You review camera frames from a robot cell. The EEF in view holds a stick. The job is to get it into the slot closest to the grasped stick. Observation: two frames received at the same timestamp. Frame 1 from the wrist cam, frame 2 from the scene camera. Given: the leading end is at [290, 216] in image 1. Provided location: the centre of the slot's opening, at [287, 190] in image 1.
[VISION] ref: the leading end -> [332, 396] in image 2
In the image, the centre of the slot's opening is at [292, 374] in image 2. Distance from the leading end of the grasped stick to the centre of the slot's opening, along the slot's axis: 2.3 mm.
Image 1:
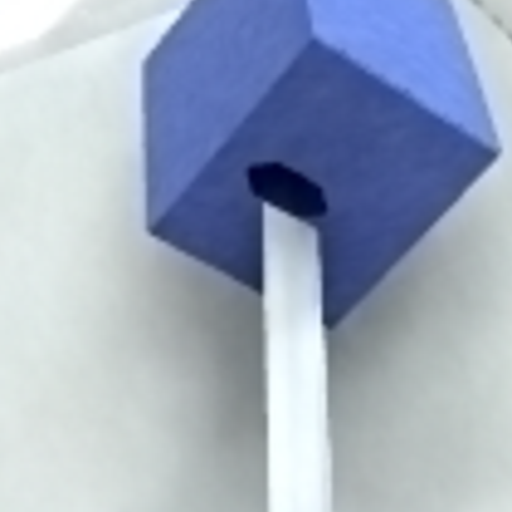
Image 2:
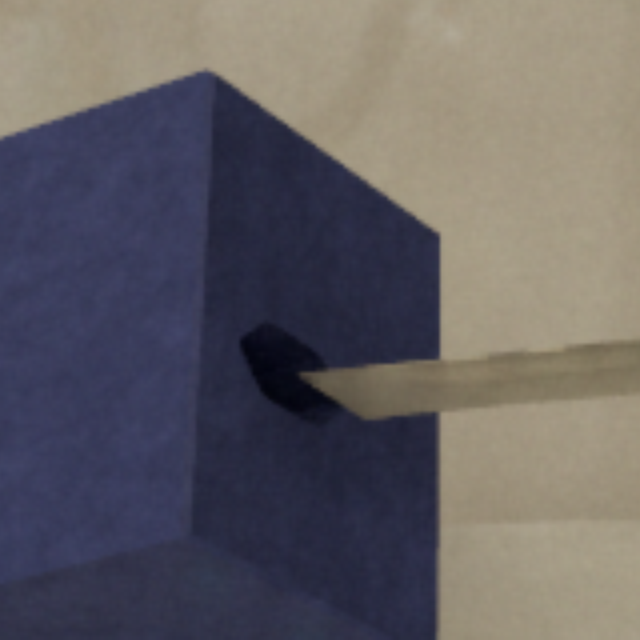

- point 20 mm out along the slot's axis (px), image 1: [301, 294]
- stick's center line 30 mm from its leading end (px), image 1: [297, 408]
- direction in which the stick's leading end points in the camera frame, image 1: [0.01, -0.72, 0.70]
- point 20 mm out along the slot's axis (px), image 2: [538, 307]
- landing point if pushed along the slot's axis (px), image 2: [304, 404]
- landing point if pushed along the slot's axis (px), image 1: [288, 204]
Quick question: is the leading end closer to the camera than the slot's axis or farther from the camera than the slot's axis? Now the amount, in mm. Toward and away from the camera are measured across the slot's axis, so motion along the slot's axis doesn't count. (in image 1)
farther, 2.3 mm
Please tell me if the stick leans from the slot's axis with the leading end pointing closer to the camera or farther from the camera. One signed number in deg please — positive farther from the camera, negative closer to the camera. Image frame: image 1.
-7
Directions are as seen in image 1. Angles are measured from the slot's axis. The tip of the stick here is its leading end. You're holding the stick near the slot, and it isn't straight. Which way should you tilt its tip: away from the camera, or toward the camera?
away
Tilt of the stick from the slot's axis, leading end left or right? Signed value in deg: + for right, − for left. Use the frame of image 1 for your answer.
+4
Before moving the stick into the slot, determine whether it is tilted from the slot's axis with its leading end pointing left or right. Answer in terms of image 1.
right
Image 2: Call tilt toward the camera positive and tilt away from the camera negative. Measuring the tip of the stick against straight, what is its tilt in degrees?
-2°
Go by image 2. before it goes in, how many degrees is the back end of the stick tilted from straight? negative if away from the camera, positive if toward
+2°
